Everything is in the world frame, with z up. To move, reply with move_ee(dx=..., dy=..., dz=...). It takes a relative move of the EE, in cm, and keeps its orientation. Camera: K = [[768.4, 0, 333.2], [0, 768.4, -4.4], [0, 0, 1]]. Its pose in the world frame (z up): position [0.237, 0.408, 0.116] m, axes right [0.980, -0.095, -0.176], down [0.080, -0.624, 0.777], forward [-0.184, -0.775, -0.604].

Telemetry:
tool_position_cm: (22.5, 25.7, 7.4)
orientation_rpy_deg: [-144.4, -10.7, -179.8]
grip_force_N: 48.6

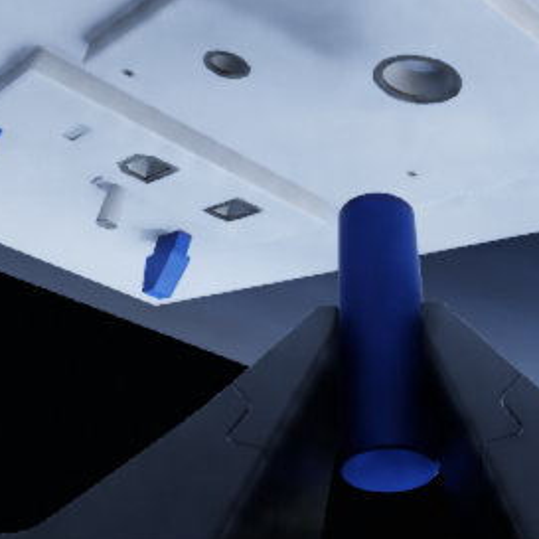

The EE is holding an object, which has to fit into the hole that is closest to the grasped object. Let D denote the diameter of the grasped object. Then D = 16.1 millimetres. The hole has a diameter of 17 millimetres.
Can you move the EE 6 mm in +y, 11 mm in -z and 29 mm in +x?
move_ee(dx=2.9, dy=0.6, dz=-1.1)

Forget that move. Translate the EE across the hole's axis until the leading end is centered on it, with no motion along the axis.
move_ee(dx=0.4, dy=-0.5, dz=0.0)

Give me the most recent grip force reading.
48.6 N
